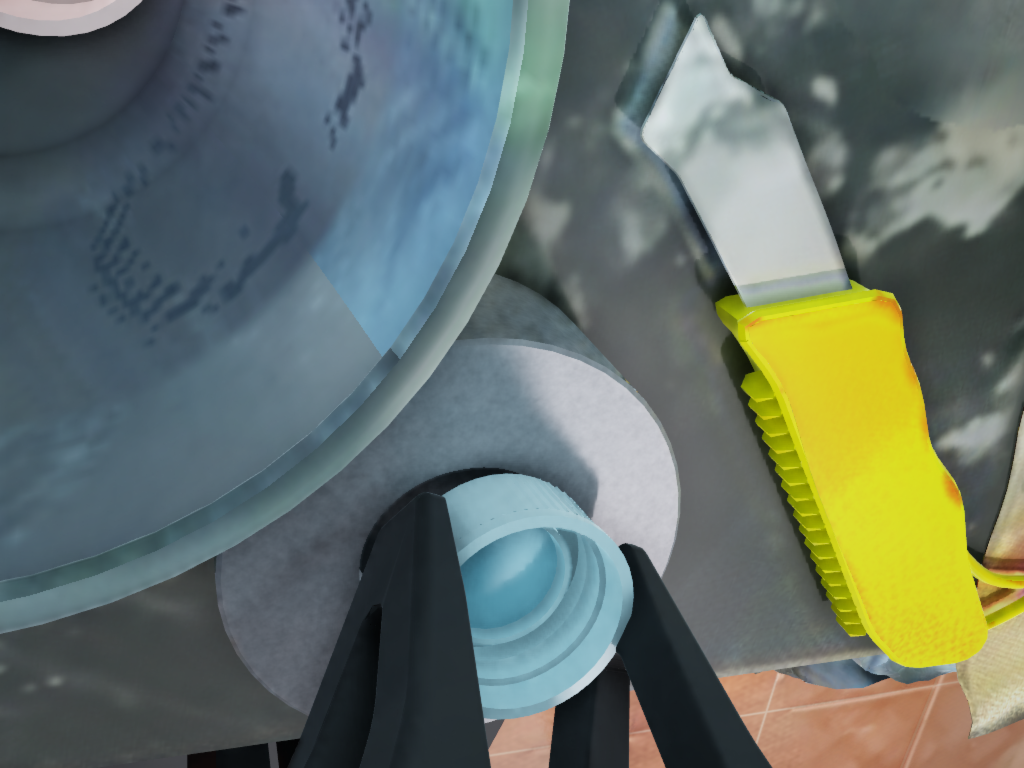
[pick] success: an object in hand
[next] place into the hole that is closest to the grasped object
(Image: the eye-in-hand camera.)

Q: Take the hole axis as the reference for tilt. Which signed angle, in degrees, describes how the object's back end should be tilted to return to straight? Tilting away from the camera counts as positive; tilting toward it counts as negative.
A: +6°

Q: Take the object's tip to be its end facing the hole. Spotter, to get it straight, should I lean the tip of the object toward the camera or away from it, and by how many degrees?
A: Toward the camera, 6°

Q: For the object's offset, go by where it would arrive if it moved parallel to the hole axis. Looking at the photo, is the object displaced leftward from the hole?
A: No

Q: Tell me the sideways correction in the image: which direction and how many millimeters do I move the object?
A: Left, 3 mm

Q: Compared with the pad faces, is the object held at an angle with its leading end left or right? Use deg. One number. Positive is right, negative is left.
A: 0

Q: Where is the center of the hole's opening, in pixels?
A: (465, 558)

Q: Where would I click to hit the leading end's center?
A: (491, 562)

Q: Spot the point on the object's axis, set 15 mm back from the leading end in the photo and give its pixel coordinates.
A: (526, 616)

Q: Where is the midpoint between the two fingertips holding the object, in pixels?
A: (515, 535)

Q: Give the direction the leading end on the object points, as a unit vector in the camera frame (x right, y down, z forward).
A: [-0.34, -0.32, 0.88]

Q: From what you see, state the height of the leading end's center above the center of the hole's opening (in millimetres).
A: 3 mm

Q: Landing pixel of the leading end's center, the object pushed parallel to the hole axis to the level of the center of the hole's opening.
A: (485, 550)

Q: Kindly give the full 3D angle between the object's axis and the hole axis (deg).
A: 7°
